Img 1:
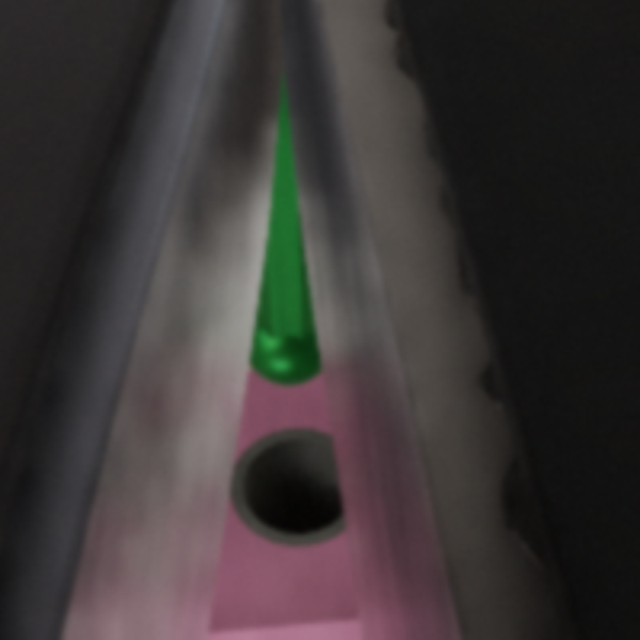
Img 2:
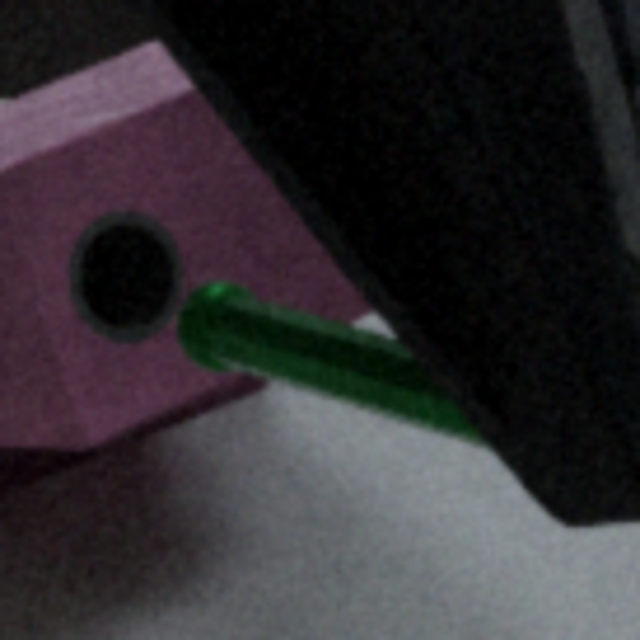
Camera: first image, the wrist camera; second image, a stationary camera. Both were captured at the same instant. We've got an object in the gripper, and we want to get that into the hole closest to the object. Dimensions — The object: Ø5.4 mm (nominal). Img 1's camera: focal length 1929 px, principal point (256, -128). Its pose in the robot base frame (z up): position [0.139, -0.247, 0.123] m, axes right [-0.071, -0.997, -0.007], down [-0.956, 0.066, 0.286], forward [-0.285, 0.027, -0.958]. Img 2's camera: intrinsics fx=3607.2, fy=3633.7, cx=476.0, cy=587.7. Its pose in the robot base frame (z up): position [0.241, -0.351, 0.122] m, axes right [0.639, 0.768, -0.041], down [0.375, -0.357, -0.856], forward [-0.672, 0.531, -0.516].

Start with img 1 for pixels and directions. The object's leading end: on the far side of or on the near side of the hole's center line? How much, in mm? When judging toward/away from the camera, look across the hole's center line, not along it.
2.8 mm to the far side
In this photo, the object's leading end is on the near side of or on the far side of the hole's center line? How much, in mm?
2.8 mm to the far side
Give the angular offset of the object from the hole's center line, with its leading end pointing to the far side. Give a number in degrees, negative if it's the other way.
-10
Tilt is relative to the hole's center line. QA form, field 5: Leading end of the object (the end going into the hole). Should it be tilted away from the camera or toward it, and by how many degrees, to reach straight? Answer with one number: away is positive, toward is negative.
10°
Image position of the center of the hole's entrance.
(298, 485)
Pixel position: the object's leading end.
(289, 373)
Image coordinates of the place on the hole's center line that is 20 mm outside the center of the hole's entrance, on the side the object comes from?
(288, 253)
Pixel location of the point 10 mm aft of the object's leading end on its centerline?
(284, 233)
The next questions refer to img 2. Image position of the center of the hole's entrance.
(127, 276)
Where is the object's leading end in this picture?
(197, 319)
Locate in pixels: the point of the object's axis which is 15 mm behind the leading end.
(338, 362)
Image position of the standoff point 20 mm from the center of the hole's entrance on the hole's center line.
(296, 273)
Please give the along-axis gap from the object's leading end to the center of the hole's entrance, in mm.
6.7
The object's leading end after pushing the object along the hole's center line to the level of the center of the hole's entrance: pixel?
(143, 319)
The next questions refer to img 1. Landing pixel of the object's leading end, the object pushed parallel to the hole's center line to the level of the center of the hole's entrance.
(292, 445)
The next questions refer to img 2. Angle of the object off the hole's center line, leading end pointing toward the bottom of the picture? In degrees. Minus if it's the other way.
-9
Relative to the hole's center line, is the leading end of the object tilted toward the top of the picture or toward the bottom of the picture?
Up
